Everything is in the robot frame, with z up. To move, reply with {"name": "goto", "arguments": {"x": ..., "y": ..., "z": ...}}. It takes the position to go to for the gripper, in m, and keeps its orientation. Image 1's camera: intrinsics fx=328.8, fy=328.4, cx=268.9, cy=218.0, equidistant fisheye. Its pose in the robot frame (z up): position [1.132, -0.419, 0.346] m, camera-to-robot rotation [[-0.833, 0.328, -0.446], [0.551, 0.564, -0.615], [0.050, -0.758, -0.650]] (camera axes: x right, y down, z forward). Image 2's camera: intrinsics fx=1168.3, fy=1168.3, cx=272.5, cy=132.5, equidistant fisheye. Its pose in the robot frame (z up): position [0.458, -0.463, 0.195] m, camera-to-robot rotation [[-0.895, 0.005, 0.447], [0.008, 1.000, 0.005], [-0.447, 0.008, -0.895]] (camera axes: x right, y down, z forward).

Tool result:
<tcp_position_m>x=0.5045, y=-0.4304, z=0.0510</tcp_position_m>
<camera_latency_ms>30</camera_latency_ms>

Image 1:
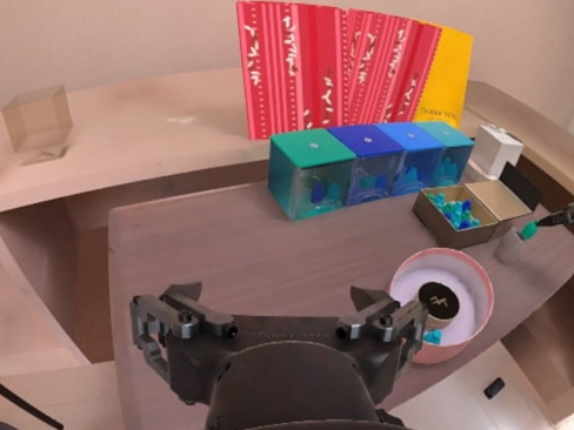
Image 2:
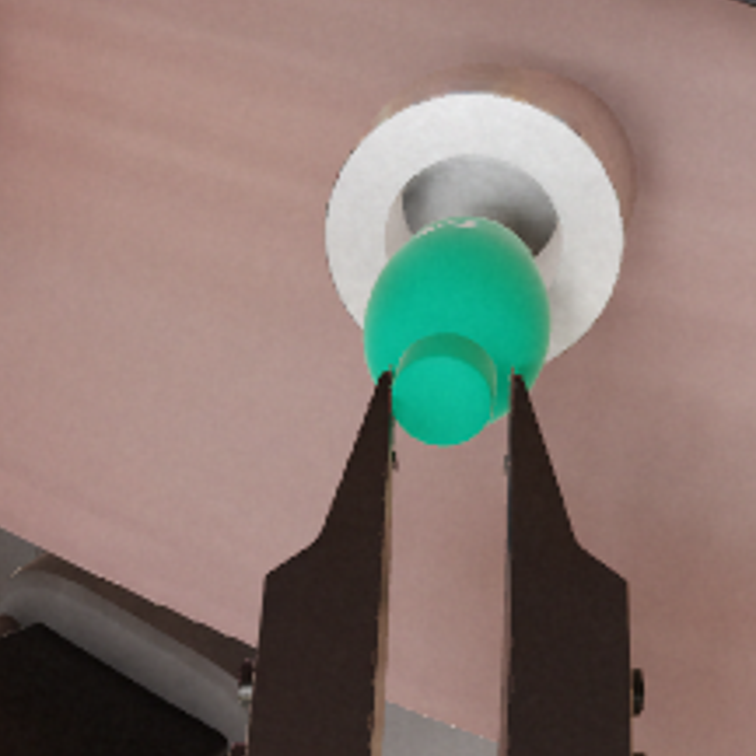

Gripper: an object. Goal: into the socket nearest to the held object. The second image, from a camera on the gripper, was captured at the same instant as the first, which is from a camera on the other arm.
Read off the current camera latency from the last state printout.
30 ms
